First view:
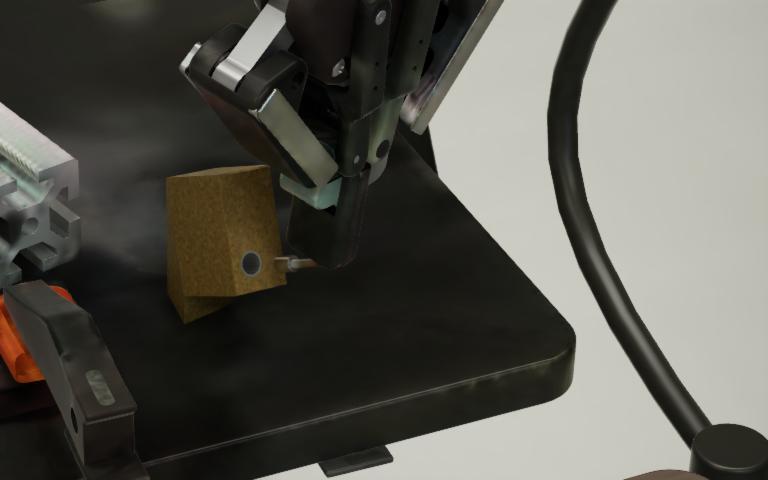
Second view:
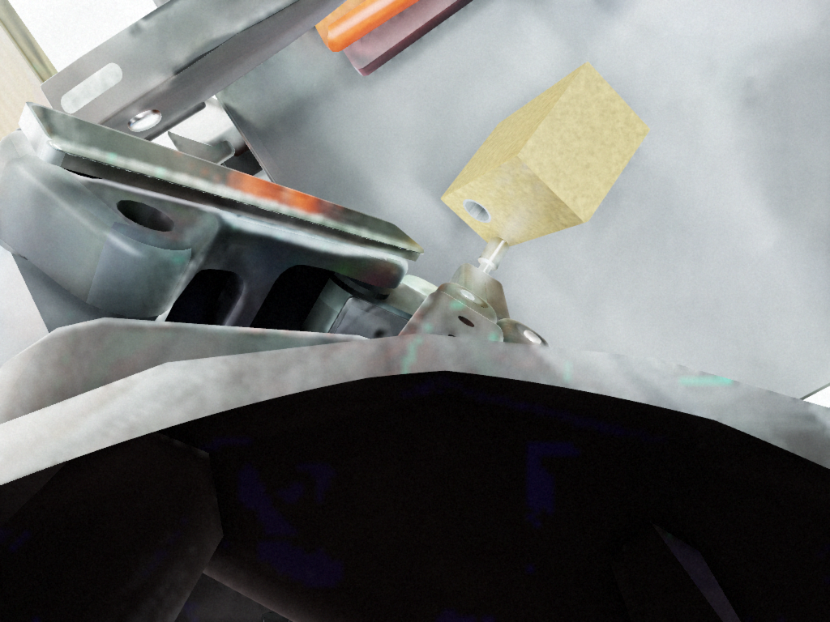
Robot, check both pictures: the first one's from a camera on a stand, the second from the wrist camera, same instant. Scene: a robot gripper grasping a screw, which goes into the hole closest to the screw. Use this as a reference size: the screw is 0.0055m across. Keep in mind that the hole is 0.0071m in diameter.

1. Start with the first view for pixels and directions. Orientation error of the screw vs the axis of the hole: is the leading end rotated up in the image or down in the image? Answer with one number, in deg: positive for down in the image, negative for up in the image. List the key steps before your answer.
Leading end at x=279, y=264
10 mm back along its center line: x=299, y=263
If it were straight, that would be at x=297, y=264
The difference has a component of 0.5 px up in the image
At about 3.05 px/mm, that's 0.5 / 3.05 = 0.2 mm
Its tail end leans asin(0.2 / 10) = 1° that way, so its leading end points down in the image
Answer: 1
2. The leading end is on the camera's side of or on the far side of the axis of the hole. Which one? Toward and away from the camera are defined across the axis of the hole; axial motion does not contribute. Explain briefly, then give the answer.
The first view: leading end at x=279, y=264, hole at x=251, y=263
The second view: leading end at x=500, y=242, hole at x=476, y=211
Let g be the gap along the axis, d the offset away from the first view's camera, and s the offset downward in the first view
s ≈ 0.3 mm
In the first view it looks 9.2 mm out along the axis: 0.61 g + 0.8 d = 9.2
In the second view it looks 2.8 mm out along the axis: 0.89 g + 0.18 d + 0.41 s = 2.8
Solving: g = 0.8 mm, d = 10.9 mm
Answer: far side
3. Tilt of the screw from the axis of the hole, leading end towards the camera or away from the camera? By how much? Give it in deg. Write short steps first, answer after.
If it were straight, the screw would be seen about 38° from end-on
It's seen about 42° from end-on
Its tail end leans 42 - 38 = 4° away from the camera, so its leading end points towards the camera
Answer: 4 degrees towards
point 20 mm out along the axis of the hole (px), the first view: x=288, y=263
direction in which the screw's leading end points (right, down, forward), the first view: [-0.70, 0.03, 0.72]
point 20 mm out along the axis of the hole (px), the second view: x=432, y=269
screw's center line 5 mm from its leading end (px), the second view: x=491, y=257
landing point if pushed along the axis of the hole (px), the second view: x=502, y=240
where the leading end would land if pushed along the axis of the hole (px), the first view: x=277, y=264
